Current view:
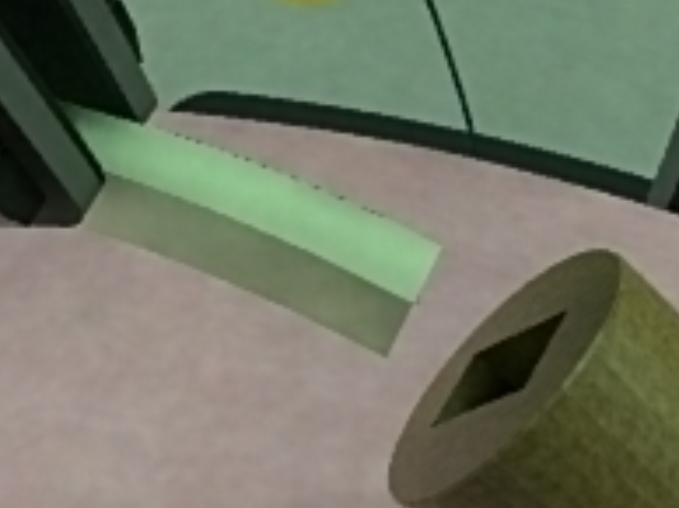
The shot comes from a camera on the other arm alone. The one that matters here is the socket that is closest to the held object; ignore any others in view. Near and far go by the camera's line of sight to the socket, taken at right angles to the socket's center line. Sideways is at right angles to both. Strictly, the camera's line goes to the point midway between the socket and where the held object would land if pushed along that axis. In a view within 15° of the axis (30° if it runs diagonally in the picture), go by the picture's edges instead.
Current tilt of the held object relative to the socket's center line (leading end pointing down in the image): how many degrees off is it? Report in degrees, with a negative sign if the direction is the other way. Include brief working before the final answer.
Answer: Leading end at (412, 303)
30 mm back along its center line: (204, 218)
If it were straight, that would be at (229, 169)
The difference has a component of 55.5 px down in the image
At about 7.51 px/mm, that's 55.5 / 7.51 = 7.4 mm
Its back end leans asin(7.4 / 30) = 14° that way, so its leading end points up in the image
Answer: -14

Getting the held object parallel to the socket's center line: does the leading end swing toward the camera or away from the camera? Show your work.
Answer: If it were straight, the held object would be seen about 78° from end-on
It's seen about 89° from end-on
Its back end leans 89 - 78 = 11° away from the camera, so its leading end points toward the camera
Answer: Away

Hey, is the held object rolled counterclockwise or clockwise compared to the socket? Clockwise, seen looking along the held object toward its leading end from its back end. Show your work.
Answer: Across its leading end, its midline runs from (399, 332) to (426, 275)
Matched to the socket, that would run from (399, 331) to (425, 277)
So it's rolled about 5° clockwise
Answer: Clockwise

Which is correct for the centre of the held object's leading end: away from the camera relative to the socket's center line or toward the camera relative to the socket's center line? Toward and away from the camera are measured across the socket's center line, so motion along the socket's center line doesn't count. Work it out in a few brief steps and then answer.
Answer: Leading end at (412, 303), socket at (497, 369)
Gap along the axis ≈ 17.0 mm
Pushed straight in, it lands at (506, 380)
Its miss has a component of 14.5 px toward the camera
Scale that way ≈ 2.16 px/mm
Offset = 14.5 / 2.16 = 6.7 mm
Answer: Toward

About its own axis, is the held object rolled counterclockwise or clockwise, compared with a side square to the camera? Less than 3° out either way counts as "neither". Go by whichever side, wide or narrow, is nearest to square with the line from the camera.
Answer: Counterclockwise
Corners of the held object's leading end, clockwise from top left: (442, 244), (413, 303), (385, 358), (412, 303)
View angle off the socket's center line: 73°
